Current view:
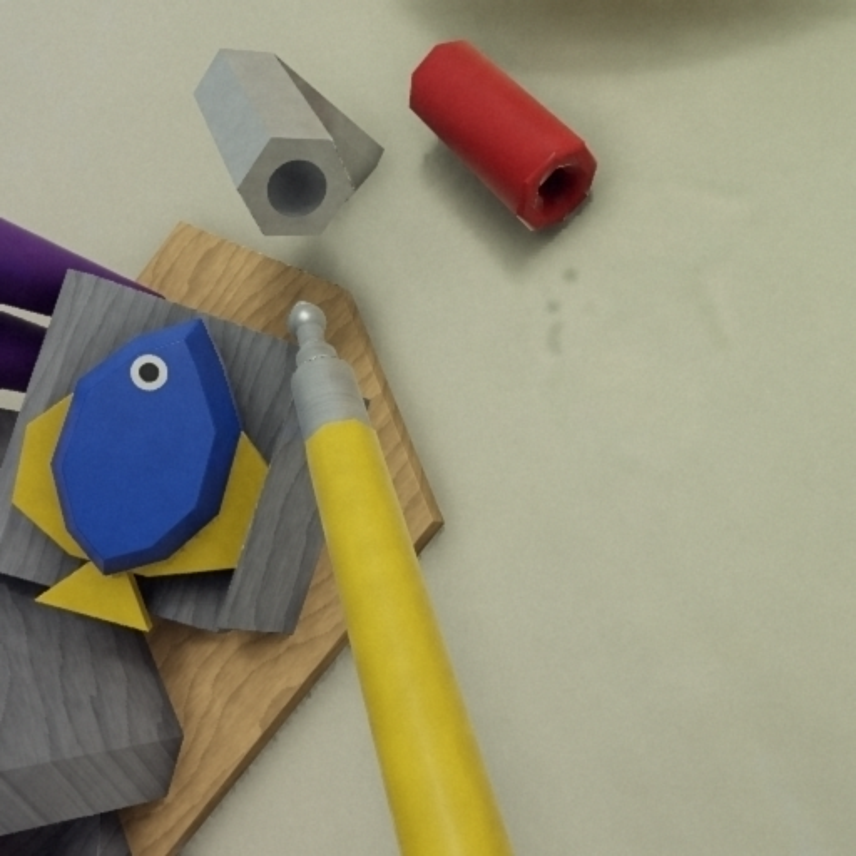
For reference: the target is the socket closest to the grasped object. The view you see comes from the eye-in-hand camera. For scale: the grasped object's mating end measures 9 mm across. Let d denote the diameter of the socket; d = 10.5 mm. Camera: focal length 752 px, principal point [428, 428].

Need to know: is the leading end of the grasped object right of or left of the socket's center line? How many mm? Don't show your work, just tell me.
left, 8.0 mm
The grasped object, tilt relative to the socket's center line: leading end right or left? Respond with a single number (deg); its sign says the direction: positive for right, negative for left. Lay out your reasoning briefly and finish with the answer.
Leading end at [301, 305]
50 mm back along its center line: [376, 572]
If it were straight, that would be at [420, 556]
The difference has a component of 46.2 px left
At about 8.95 px/mm, that's 46.2 / 8.95 = 5.2 mm
Its rear end leans asin(5.2 / 50) = 6° that way, so its leading end points right
Answer: 6
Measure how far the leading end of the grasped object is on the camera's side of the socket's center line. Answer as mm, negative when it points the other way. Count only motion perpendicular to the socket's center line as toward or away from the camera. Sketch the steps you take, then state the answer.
Leading end at [301, 305], socket at [297, 189]
Gap along the axis ≈ 23.8 mm
Pushed straight in, it lands at [265, 228]
Its miss has a component of 20.5 px away from the camera
Scale that way ≈ 5.23 px/mm
Offset = 20.5 / 5.23 = 3.9 mm
Answer: -3.9
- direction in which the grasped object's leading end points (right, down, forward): [-0.28, -0.71, 0.65]
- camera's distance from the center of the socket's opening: 13.7 cm
